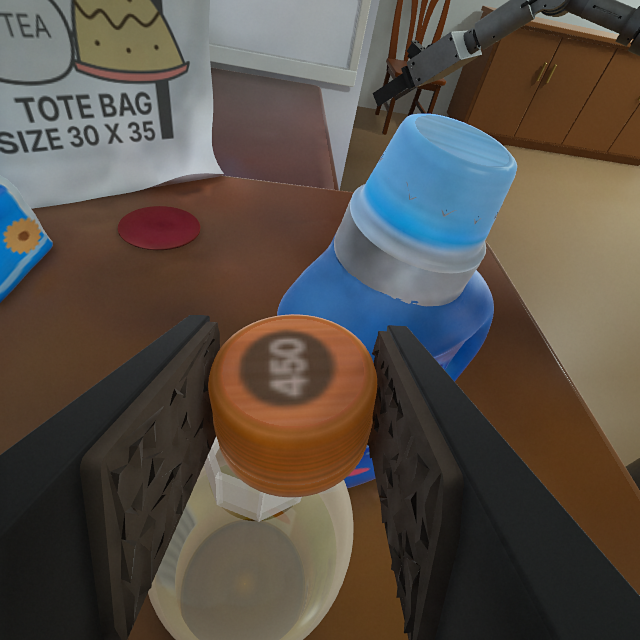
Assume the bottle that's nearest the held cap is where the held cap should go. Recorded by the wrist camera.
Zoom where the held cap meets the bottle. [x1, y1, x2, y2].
[50, 210, 370, 530]
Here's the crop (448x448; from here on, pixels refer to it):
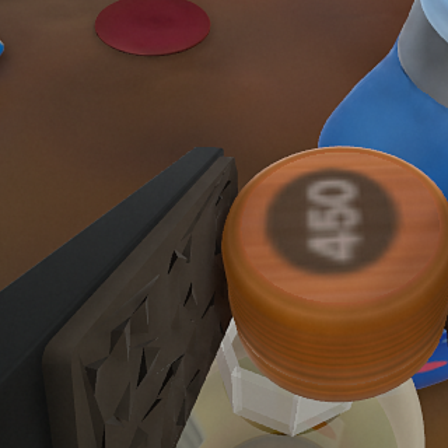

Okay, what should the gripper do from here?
Swing the held cap's top 7° to the right and 2° toward the viewer, pivoting on its lower end. Move the held cap 6 mm to the left. Then slide it straight on.
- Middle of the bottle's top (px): (298, 313)
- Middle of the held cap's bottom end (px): (342, 299)
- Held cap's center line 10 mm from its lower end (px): (341, 259)
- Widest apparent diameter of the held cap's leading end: 211 px
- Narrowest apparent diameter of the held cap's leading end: 183 px
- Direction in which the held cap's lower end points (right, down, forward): [-0.04, 0.74, 0.67]
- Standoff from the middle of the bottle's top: 5 mm
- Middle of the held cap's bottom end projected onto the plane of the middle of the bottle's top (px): (338, 315)
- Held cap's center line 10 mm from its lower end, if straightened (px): (350, 262)
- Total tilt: 8°
